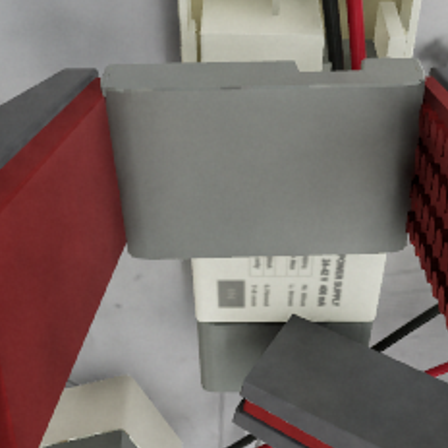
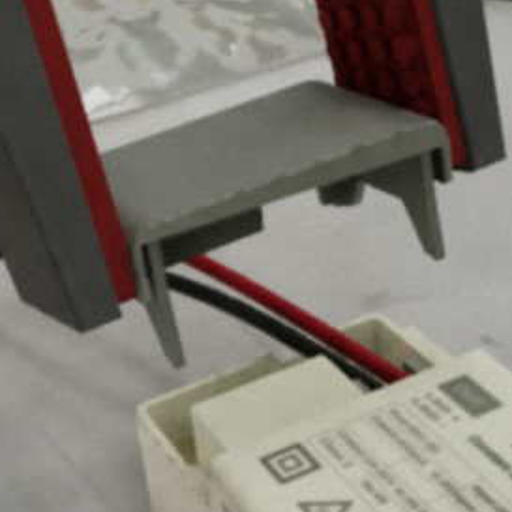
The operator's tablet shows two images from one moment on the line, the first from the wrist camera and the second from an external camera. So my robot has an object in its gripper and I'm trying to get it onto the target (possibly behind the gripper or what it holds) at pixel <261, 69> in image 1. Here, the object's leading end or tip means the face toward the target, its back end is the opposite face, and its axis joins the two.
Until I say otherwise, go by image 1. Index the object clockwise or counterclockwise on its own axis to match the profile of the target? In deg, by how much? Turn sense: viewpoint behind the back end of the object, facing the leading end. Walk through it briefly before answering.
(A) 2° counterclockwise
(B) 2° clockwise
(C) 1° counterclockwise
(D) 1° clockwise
Across its leading end, its midline runs from (143, 131) to (384, 126)
Matched to the target, that would run from (143, 127) to (383, 130)
So it's rolled about 2° counterclockwise
Answer: B
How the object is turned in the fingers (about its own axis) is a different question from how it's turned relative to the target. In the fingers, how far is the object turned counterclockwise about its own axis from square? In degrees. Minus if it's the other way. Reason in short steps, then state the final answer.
Across its leading end, its midline runs from (143, 131) to (384, 126)
Square in the fingers, that would run from (143, 130) to (384, 127)
So it's rolled about 1° counterclockwise
Answer: 1
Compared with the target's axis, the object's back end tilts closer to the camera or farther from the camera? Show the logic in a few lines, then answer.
If it were straight, the object would be seen about 33° from end-on
It's seen about 26° from end-on
Its back end leans 33 - 26 = 7° closer to the camera, so its leading end points farther from the camera
Answer: Closer
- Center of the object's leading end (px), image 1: (264, 129)
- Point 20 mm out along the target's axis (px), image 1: (264, 138)
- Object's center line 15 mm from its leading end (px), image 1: (266, 179)
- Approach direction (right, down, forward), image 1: [-0.03, -0.71, 0.70]
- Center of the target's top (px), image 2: (280, 403)
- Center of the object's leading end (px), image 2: (266, 281)
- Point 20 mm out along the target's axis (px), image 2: (266, 270)
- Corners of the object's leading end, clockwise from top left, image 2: (96, 303), (341, 207), (445, 257), (176, 369)
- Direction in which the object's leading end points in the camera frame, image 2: [0.20, 0.88, 0.43]
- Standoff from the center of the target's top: 18.2 mm
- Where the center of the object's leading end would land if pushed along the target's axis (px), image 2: (279, 401)
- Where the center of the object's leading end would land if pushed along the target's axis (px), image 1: (262, 67)
